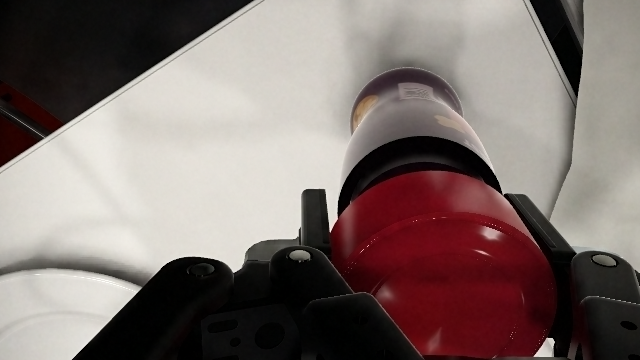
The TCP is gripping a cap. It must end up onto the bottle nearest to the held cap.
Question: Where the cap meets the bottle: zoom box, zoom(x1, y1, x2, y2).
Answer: zoom(290, 60, 590, 360)
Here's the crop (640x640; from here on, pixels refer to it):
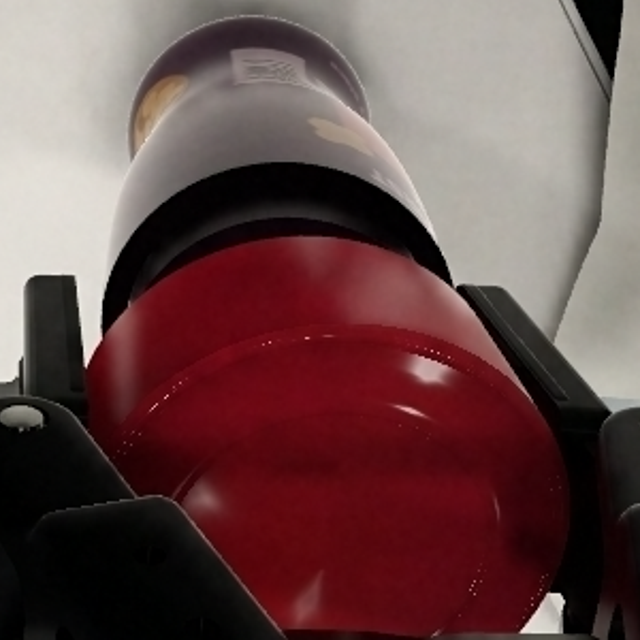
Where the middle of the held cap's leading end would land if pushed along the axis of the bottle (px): [274, 344]
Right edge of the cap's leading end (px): [504, 393]
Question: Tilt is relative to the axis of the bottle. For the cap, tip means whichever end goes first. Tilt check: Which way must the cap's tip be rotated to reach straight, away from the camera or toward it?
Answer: The tip must be rotated 4° away from the camera.
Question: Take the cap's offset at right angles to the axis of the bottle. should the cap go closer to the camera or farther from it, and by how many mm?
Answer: farther from the camera, 3.3 mm
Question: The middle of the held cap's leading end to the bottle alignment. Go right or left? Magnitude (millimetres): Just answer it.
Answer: Right, 0.6 mm
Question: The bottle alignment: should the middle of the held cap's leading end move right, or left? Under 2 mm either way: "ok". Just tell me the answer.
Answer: ok
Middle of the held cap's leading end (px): [286, 431]
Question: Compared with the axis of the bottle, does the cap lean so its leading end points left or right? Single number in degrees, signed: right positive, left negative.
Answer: -5
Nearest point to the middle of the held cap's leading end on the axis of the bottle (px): [295, 456]
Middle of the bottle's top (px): [282, 366]
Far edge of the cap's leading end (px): [310, 600]
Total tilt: 6 deg
